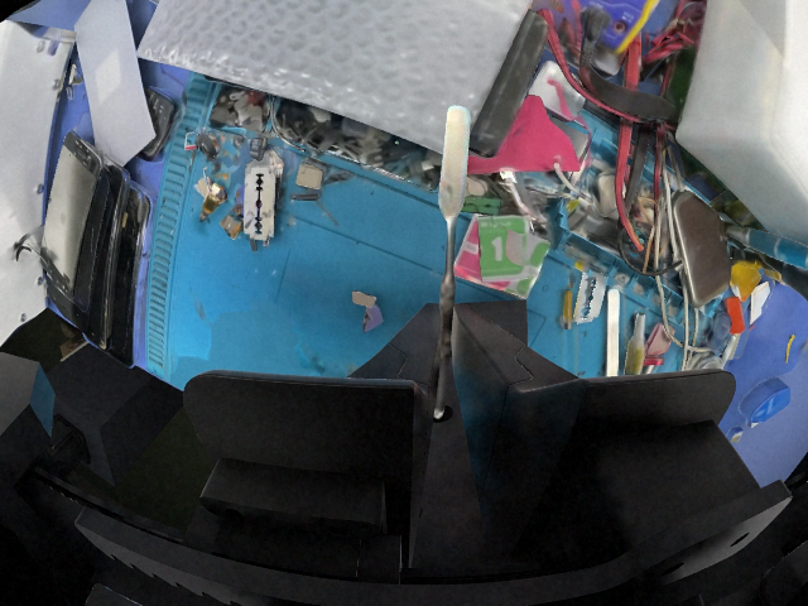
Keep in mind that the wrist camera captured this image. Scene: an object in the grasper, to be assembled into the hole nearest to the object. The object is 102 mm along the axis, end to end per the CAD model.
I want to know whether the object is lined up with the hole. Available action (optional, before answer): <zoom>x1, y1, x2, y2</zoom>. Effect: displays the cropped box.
<zoom>380, 340, 510, 470</zoom>
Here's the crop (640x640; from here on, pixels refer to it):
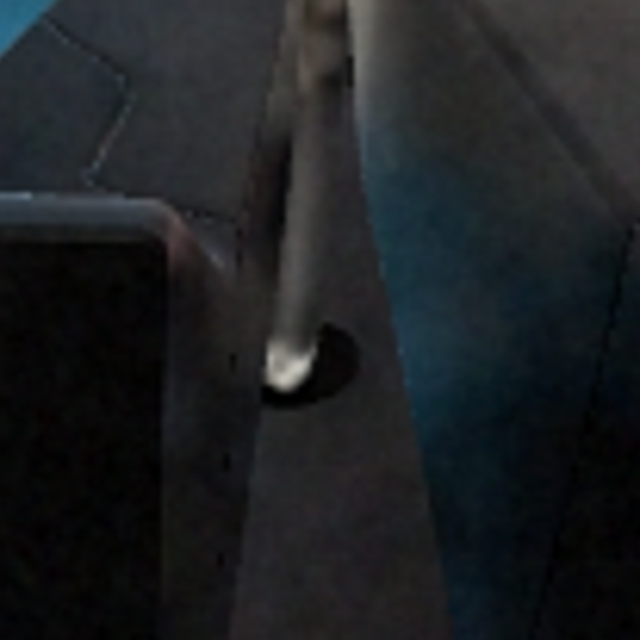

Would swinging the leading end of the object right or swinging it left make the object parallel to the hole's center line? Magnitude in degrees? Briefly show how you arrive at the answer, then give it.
Leading end at [283, 373]
20 mm back along its center line: [303, 162]
If it were straight, that would be at [245, 149]
The difference has a component of 54.6 px right
At about 14.71 px/mm, that's 54.6 / 14.71 = 3.7 mm
Its tail end leans asin(3.7 / 20) = 11° that way, so its leading end points left
Answer: 11° right

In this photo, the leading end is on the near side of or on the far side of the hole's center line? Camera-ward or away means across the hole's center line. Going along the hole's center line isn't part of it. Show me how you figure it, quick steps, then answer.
Leading end at [283, 373], hole at [294, 363]
Gap along the axis ≈ 1.0 mm
Pushed straight in, it lands at [284, 382]
Its miss has a component of 17.3 px to the near side
Scale that way ≈ 8.27 px/mm
Offset = 17.3 / 8.27 = 2.1 mm
Answer: Near side

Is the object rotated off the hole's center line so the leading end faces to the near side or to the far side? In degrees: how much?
6° to the far side
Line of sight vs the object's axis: 46°
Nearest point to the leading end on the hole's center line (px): [292, 353]
